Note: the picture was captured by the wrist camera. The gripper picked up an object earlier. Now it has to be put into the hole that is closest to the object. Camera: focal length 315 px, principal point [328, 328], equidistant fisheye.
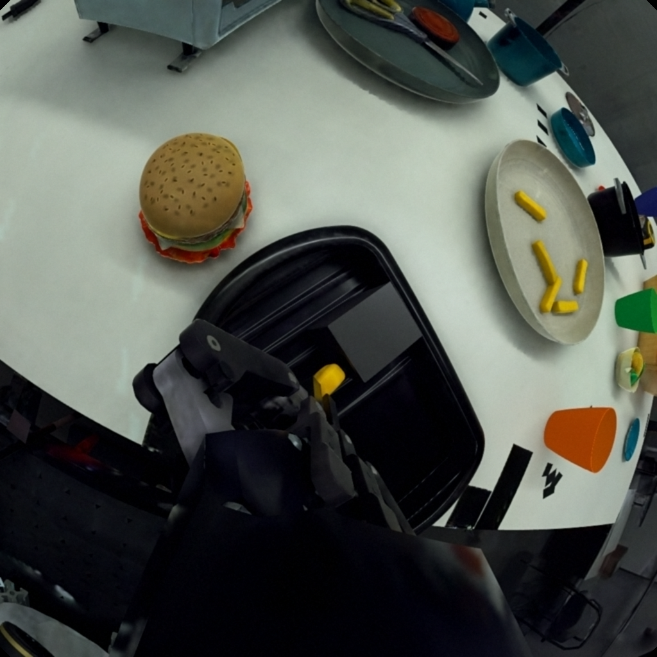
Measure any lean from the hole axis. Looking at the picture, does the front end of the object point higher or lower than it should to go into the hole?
higher

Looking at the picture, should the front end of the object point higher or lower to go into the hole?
lower

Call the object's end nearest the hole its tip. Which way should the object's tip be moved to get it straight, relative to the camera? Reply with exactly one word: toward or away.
toward

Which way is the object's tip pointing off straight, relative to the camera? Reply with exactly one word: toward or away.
away

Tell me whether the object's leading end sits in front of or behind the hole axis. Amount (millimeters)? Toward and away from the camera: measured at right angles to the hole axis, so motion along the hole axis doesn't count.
Can't tell exactly from this view: somewhere between 1.0 mm in front and 9.0 mm behind. A closer look or another angle would help.
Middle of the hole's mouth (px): [345, 363]
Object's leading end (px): [338, 369]
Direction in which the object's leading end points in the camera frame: [0.65, -0.61, 0.45]
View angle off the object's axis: 67.2°
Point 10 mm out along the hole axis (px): [332, 373]
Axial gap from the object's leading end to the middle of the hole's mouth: 5.4 mm
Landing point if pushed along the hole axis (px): [345, 363]
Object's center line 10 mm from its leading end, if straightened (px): [324, 379]
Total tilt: 13.6°
